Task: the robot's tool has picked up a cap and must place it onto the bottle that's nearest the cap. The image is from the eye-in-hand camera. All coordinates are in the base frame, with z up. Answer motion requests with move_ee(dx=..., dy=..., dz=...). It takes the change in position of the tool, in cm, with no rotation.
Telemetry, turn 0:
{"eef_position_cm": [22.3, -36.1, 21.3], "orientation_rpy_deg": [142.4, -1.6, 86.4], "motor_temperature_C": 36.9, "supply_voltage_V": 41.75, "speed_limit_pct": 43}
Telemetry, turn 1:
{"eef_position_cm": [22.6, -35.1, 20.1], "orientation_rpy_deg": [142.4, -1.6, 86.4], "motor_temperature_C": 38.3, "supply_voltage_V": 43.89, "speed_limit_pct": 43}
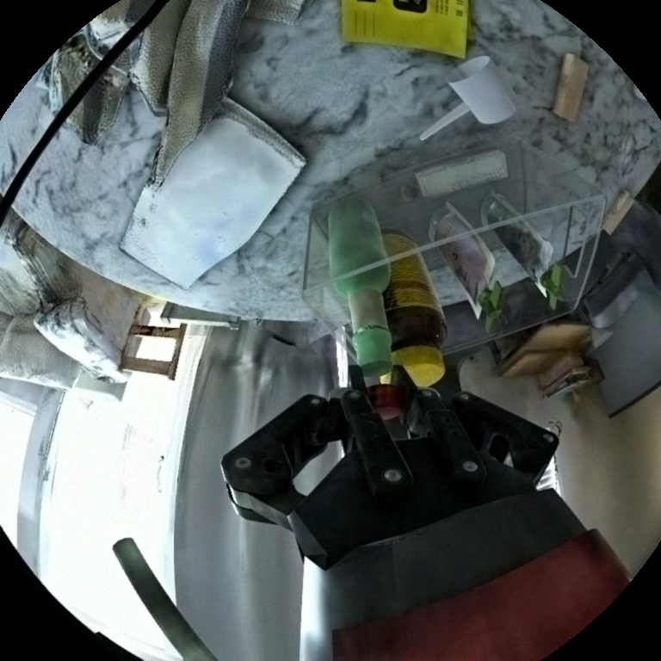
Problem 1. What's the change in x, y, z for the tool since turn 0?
[0.3, 1.0, -1.2]
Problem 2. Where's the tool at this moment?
[22.6, -35.1, 20.1]
